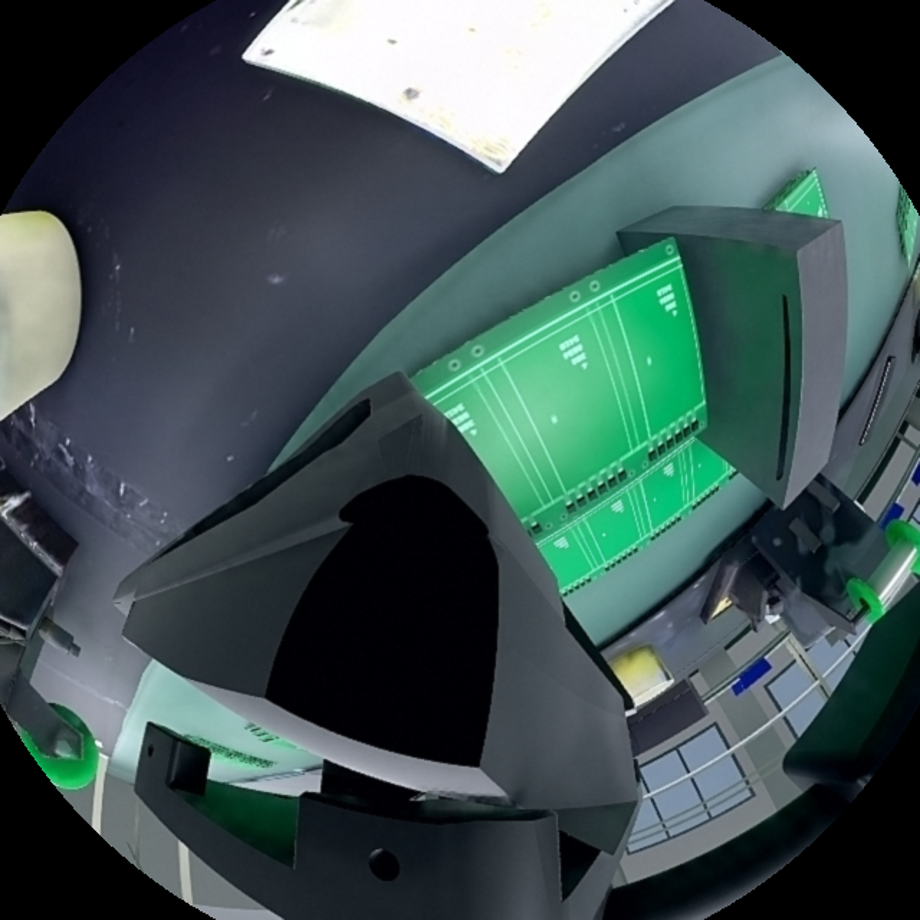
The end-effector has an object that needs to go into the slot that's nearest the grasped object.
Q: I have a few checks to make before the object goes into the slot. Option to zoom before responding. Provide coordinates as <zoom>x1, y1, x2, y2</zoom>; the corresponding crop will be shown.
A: <zoom>310, 30, 880, 600</zoom>
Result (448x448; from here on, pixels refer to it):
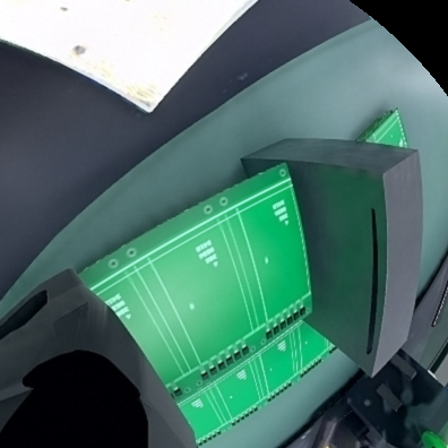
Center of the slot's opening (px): [374, 294]
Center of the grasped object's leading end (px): [304, 246]
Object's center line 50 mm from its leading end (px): [221, 299]
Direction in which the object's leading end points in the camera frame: [0.85, -0.51, -0.10]
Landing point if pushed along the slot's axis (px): [318, 236]
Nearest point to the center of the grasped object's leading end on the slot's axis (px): [360, 307]

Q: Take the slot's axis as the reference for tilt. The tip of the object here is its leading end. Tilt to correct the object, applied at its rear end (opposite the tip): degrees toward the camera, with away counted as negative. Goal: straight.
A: -2°

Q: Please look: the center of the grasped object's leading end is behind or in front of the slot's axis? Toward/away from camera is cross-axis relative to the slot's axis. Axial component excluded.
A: Behind

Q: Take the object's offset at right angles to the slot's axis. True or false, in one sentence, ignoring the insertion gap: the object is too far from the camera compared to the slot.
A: True, it is too far from the camera.

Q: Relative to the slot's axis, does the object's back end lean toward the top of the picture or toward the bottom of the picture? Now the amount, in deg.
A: Up, 1°
